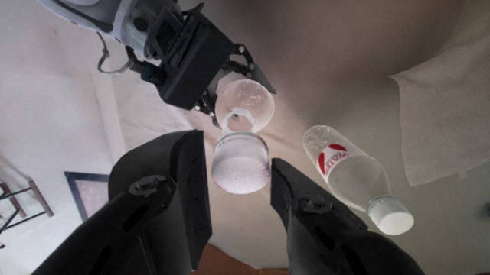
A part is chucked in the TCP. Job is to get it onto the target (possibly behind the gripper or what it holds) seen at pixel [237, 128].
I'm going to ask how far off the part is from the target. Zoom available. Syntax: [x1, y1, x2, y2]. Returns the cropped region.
[190, 80, 300, 190]
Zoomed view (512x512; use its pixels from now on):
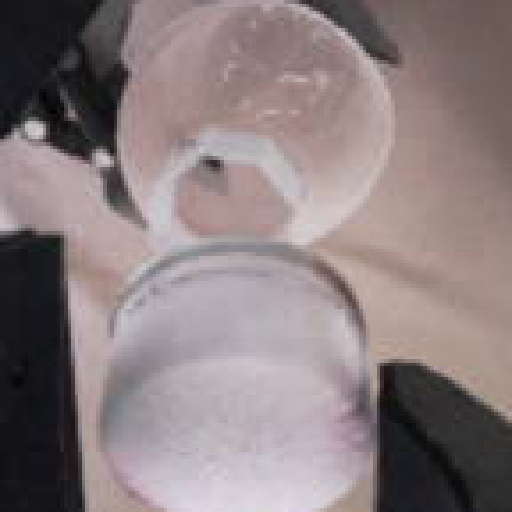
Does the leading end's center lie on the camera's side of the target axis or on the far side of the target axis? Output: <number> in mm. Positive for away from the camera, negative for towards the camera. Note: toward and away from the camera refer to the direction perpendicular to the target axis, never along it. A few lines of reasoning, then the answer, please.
Leading end at [237, 338], target at [223, 226]
Gap along the axis ≈ 33.9 mm
Pushed straight on, it lands at [257, 249]
Its miss has a component of 13.2 px away from the camera
Scale that way ≈ 5.46 px/mm
Offset = 13.2 / 5.46 = 2.4 mm
Answer: 2.4
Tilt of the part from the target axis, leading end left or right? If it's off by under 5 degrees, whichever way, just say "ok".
Left
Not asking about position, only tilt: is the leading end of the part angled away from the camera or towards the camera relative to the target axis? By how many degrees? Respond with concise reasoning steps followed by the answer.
Leading end at [237, 338]
10 mm back along its center line: [236, 393]
If it were straight, that would be at [229, 375]
The difference has a component of 17.6 px away from the camera
At about 7.16 px/mm, that's 17.6 / 7.16 = 2.5 mm
Its tail end leans asin(2.5 / 10) = 14° that way, so its leading end points towards the camera
Answer: Towards, 14 degrees
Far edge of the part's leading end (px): [207, 420]
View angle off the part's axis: 43 degrees
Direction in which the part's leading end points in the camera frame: [-0.01, -0.61, 0.79]
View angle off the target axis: 20 degrees
